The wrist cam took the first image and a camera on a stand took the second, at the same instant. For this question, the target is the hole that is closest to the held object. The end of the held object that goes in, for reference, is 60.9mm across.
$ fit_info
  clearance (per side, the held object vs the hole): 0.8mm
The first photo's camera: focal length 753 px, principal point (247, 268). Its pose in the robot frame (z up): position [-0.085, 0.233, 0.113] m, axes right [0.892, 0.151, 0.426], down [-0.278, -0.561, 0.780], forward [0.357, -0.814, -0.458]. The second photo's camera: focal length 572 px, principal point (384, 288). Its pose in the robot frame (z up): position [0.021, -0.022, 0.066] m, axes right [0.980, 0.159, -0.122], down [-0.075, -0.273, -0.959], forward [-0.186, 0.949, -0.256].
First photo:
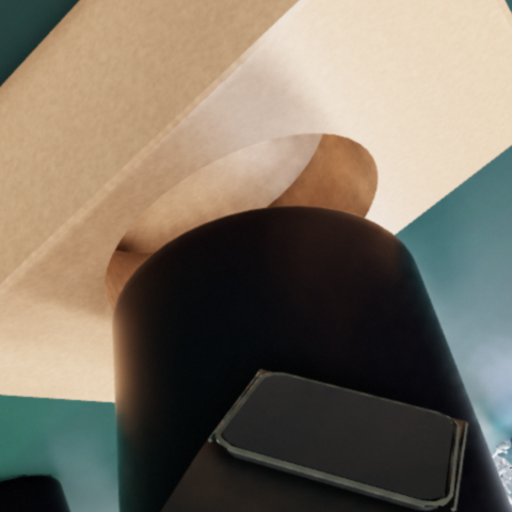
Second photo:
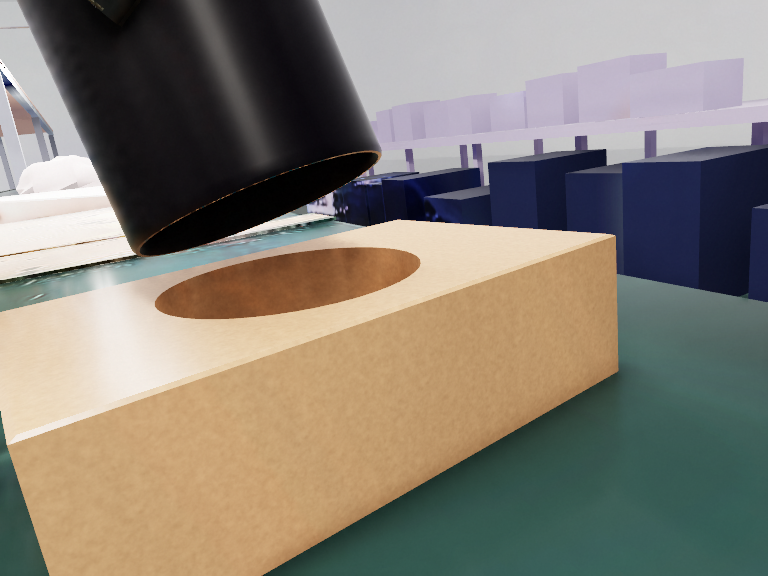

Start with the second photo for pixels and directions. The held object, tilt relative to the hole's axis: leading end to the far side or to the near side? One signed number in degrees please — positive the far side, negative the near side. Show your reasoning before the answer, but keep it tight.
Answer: If it were straight, the held object would be seen about 85° from end-on
It's seen about 98° from end-on
Its rear end leans 98 - 85 = 13° to the far side, so its leading end points to the near side
=> -13

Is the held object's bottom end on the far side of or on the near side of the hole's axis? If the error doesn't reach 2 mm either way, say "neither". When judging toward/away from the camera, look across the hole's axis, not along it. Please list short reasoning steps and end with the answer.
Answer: The second photo: leading end at (264, 206), hole at (291, 276)
The first photo: leading end at (267, 314), hole at (247, 243)
Let g be the gap along the axis, d the offset away from the second photo's camera, and s the offset to the right in the second photo
s ≈ -3.5 mm
In the second photo it looks 17.2 mm out along the axis: 0.98 g + 0.21 d = 17.2
In the first photo it looks 14.4 mm out along the axis: 0.87 g - 0.48 d + 0.03 s = 14.4
Solving: g = 17.3 mm, d = 1.1 mm
=> neither

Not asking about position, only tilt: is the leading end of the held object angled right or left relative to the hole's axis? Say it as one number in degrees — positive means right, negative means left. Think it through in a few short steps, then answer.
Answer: Leading end at (264, 206)
30 mm back along its center line: (211, 86)
If it were straight, that would be at (240, 71)
The difference has a component of 32.7 px left
At about 4.53 px/mm, that's 32.7 / 4.53 = 7.2 mm
Its rear end leans asin(7.2 / 30) = 14° that way, so its leading end points right
=> 14

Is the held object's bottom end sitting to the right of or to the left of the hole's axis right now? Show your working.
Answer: Leading end at (264, 206), hole at (291, 276)
Gap along the axis ≈ 17.3 mm
Pushed straight in, it lands at (276, 277)
Its miss has a component of 14.6 px left
Scale that way ≈ 4.2 px/mm
Offset = 14.6 / 4.2 = 3.5 mm
=> left
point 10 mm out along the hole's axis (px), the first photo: (268, 280)
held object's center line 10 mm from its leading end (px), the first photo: (276, 356)
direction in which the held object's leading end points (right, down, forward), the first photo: [-0.15, -0.75, 0.65]
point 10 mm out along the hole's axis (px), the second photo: (284, 235)
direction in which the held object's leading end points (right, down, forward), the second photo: [0.40, 0.92, 0.06]
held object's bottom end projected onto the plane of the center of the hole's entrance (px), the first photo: (231, 247)
